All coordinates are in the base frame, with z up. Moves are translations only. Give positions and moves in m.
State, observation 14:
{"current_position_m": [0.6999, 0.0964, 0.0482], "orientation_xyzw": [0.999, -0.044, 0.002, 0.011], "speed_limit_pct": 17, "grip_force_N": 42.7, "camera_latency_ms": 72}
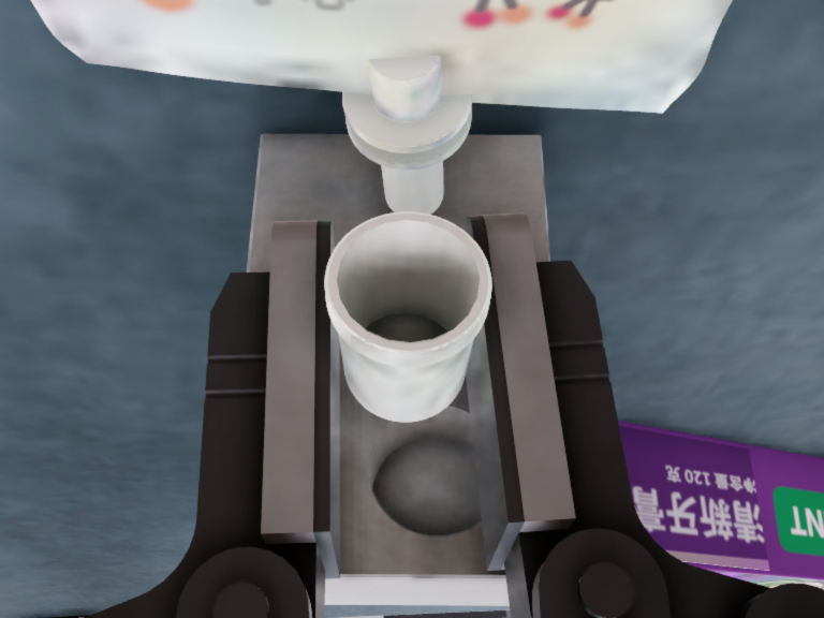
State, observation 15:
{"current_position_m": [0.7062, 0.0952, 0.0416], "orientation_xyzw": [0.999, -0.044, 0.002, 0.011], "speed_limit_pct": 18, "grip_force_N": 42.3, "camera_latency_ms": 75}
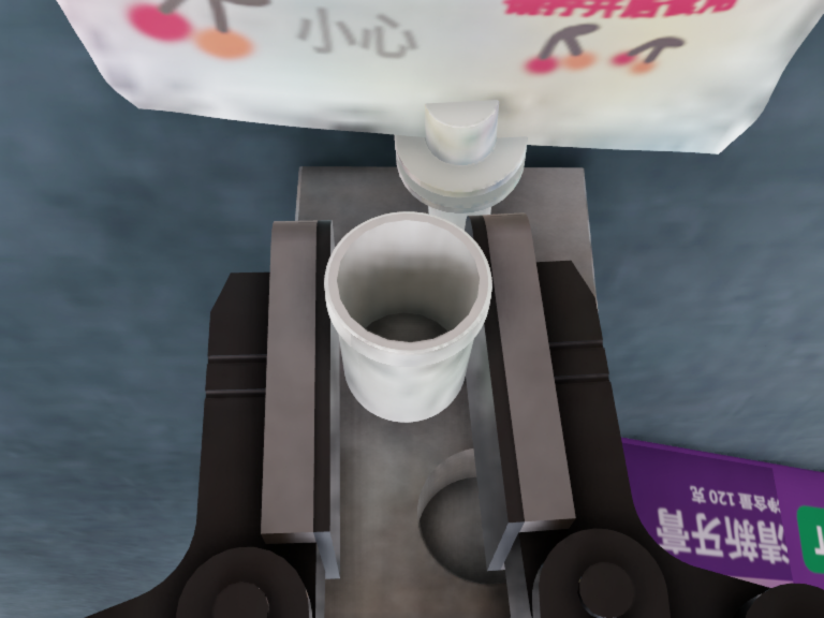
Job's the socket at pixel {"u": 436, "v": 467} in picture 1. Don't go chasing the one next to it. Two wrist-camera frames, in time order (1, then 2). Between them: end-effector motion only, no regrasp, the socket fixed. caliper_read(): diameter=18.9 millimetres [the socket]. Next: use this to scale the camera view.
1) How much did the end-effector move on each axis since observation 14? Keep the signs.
[0.0063, -0.0012, -0.0066]
